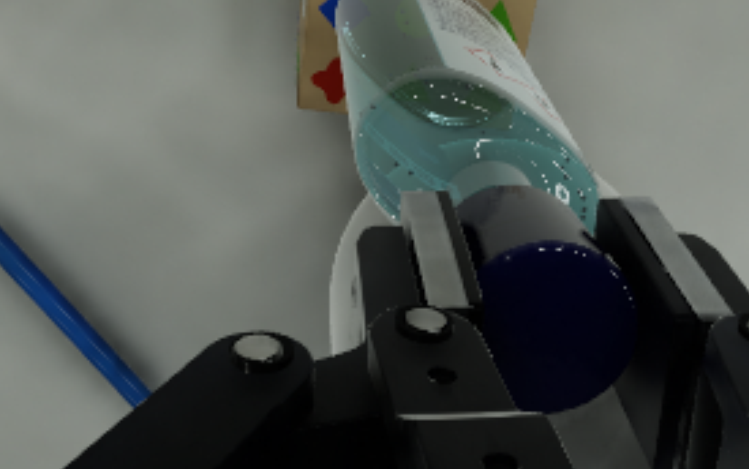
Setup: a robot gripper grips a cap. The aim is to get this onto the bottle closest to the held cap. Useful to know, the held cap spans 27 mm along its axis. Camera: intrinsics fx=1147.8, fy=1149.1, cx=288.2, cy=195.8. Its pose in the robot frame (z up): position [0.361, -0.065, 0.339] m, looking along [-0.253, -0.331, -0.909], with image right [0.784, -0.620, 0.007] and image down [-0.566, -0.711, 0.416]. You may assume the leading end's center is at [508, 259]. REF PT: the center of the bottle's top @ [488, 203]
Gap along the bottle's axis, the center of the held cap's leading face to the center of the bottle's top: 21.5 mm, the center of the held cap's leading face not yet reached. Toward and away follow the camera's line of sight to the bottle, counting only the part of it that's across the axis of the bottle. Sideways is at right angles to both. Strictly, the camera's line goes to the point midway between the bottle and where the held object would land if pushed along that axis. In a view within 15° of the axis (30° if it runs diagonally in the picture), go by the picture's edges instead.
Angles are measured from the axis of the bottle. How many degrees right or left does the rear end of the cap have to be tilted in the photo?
2° left.
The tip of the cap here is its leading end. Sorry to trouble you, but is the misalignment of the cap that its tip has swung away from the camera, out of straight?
Yes
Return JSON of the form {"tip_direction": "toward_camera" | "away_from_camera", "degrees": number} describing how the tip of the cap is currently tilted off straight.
{"tip_direction": "away_from_camera", "degrees": 7}
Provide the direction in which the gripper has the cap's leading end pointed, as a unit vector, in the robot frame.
[-0.07, -0.10, -0.99]
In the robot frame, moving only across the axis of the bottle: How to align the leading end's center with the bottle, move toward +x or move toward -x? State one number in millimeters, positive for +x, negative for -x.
0.1
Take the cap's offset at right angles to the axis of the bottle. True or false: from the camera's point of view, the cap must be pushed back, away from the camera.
True
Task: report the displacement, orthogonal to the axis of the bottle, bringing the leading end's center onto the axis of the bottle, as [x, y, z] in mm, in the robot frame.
[0.1, -0.9, 0.0]
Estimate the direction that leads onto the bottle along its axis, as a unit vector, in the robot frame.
[0.00, 0.00, -1.00]
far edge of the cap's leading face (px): [535, 326]
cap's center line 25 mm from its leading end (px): [544, 328]
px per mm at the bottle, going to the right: 6.0
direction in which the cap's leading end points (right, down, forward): [0.00, -0.30, 0.95]
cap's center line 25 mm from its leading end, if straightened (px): [543, 348]
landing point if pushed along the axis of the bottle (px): [485, 199]
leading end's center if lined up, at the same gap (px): [512, 263]
